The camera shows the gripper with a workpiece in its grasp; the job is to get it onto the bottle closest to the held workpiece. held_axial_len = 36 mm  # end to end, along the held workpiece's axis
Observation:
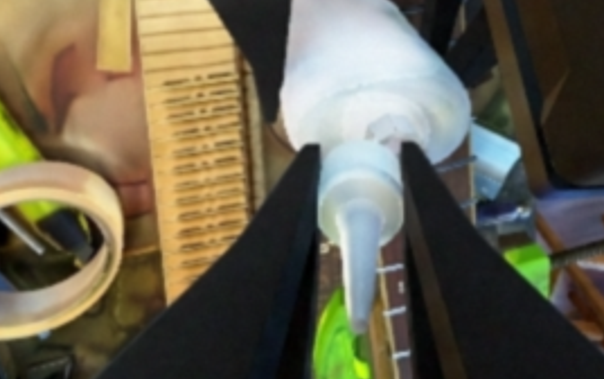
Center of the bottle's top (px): [399, 157]
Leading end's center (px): [360, 178]
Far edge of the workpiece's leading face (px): [374, 214]
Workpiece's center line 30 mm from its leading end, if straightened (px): [402, 301]
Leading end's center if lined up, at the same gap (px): [405, 171]

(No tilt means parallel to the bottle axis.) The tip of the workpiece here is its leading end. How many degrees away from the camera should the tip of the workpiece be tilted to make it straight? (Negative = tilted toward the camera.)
-7°

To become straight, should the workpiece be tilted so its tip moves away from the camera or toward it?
It should be tilted so its tip moves toward the camera.

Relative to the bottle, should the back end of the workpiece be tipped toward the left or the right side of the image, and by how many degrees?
Toward the right side, 10 degrees

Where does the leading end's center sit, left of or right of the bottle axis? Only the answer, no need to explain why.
Left

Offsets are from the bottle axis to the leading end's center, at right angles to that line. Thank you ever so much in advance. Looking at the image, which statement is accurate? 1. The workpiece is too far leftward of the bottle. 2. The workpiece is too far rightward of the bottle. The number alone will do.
1
